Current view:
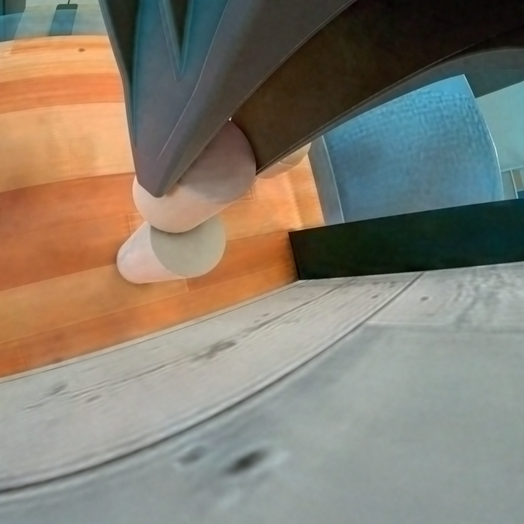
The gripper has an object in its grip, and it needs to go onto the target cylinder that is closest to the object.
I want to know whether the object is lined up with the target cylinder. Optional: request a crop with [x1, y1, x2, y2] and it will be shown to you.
[70, 80, 310, 320]
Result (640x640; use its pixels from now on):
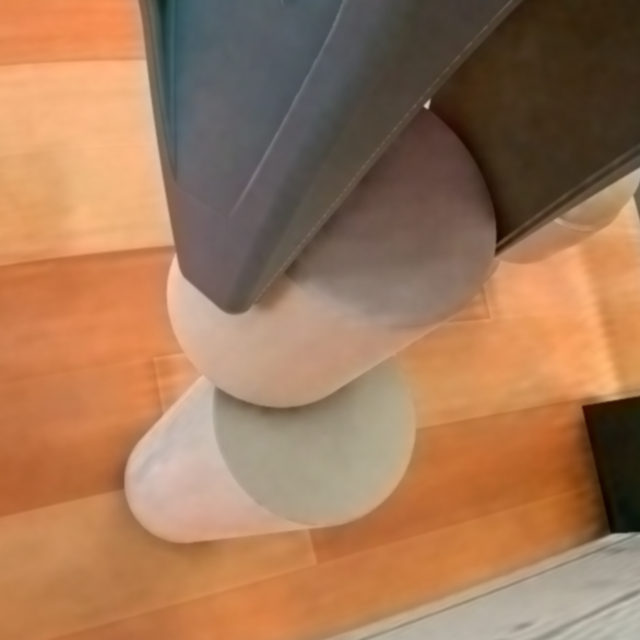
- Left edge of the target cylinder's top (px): [212, 400]
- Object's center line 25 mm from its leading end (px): [361, 211]
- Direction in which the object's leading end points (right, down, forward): [-0.62, 0.16, 0.77]
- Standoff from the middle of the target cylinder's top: 2 mm
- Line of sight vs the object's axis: 30 degrees
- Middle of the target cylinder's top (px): [320, 413]
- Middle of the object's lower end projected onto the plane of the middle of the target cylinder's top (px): [269, 304]
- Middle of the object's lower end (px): [274, 300]
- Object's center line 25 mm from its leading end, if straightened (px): [357, 223]
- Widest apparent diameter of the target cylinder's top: 223 px
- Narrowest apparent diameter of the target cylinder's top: 201 px
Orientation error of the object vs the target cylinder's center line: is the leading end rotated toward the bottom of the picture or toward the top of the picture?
Down
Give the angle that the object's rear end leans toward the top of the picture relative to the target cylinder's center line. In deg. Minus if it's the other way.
+4
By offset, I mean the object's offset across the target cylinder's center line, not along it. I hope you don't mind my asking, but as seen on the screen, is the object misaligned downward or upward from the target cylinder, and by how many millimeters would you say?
Upward, 14 mm
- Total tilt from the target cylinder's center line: 4 degrees
